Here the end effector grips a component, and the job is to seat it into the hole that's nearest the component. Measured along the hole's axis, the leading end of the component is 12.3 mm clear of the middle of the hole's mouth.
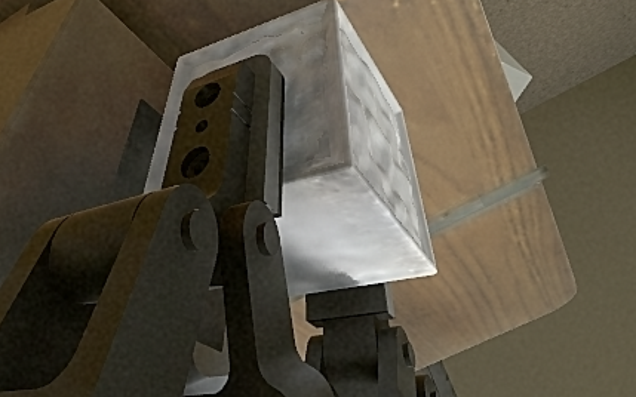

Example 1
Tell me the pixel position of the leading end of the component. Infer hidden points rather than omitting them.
(215, 176)
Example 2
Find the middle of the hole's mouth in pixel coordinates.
(180, 221)
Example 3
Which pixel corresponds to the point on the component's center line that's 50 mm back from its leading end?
(378, 133)
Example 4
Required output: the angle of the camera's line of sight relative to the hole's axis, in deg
52°
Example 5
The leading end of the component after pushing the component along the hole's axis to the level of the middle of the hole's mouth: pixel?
(182, 184)
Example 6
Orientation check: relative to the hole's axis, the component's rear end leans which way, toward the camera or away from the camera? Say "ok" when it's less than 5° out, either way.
ok
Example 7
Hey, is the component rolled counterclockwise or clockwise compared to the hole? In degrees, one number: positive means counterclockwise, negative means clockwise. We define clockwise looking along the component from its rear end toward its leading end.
-1
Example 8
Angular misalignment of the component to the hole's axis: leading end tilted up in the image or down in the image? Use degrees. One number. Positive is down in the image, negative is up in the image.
0
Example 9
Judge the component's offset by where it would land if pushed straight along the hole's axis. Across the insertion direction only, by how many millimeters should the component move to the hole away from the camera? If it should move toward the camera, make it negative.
-4 mm
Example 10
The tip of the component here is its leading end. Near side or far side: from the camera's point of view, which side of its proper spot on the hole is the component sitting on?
Far side
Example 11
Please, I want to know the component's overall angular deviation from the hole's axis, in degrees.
1°
